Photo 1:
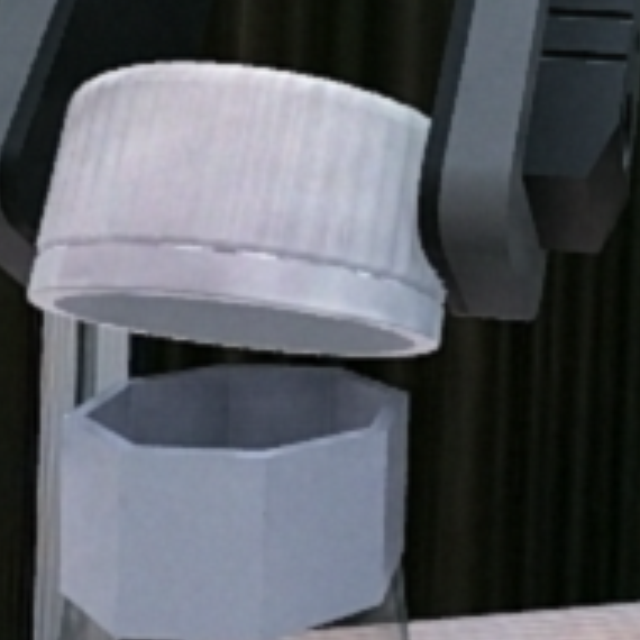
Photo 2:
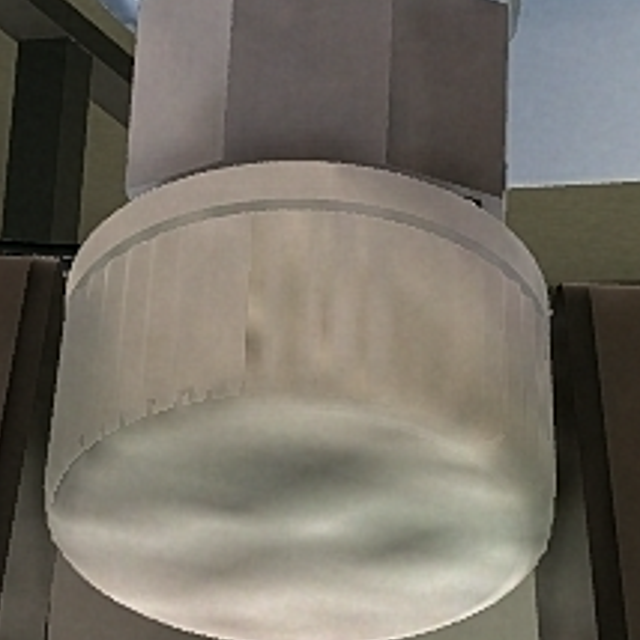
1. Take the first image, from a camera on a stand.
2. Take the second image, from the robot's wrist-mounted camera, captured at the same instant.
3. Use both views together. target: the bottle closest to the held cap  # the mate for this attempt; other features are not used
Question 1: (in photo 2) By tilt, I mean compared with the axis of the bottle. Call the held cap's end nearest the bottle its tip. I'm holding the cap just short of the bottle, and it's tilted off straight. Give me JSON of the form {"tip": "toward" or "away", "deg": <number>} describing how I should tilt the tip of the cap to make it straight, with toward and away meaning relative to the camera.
{"tip": "toward", "deg": 21}
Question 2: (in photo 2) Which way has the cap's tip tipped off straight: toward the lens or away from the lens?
Away from the lens, by 21°.
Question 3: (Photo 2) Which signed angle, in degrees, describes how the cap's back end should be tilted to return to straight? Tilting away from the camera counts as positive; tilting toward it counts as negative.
+21°
